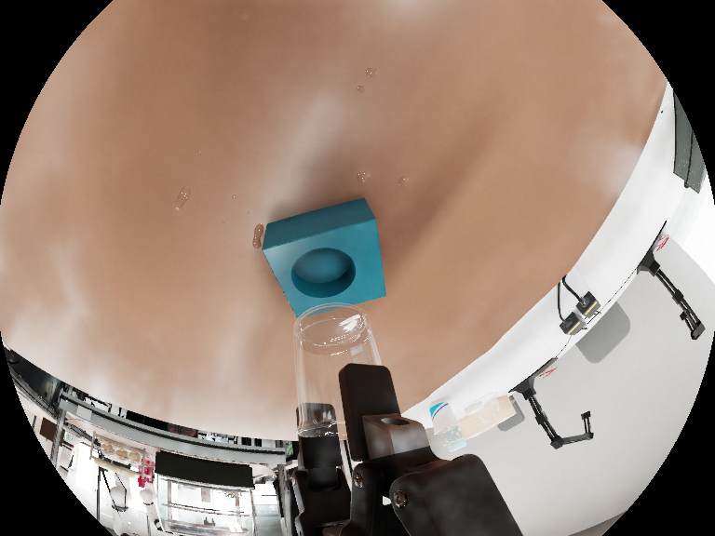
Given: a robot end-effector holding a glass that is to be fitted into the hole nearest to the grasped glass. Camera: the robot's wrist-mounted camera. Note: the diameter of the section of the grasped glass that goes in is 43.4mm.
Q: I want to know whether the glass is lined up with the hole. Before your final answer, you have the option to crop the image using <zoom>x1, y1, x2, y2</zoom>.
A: <zoom>200, 240, 400, 440</zoom>
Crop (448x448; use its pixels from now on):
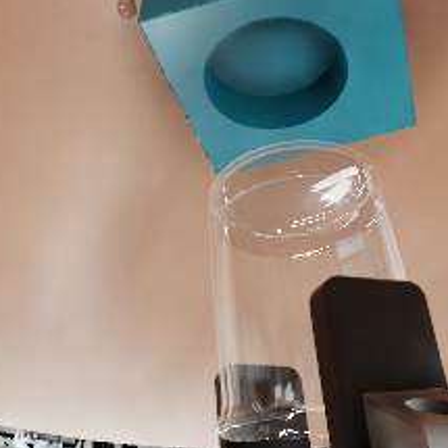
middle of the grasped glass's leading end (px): (293, 183)
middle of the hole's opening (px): (276, 78)
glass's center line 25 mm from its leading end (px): (307, 274)
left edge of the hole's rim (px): (204, 88)
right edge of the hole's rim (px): (348, 67)
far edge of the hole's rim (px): (284, 128)
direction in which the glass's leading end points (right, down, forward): [-0.18, -0.71, 0.68]
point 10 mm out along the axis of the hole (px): (279, 100)
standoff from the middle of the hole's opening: 41.3 mm
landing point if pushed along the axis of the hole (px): (276, 78)
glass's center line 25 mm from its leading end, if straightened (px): (308, 268)
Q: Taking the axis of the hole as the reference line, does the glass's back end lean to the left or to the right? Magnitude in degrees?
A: left, 1°
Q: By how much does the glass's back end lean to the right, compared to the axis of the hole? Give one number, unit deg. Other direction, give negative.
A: -1
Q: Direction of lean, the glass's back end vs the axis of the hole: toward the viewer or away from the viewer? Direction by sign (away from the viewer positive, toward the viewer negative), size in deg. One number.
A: +6
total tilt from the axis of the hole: 6°
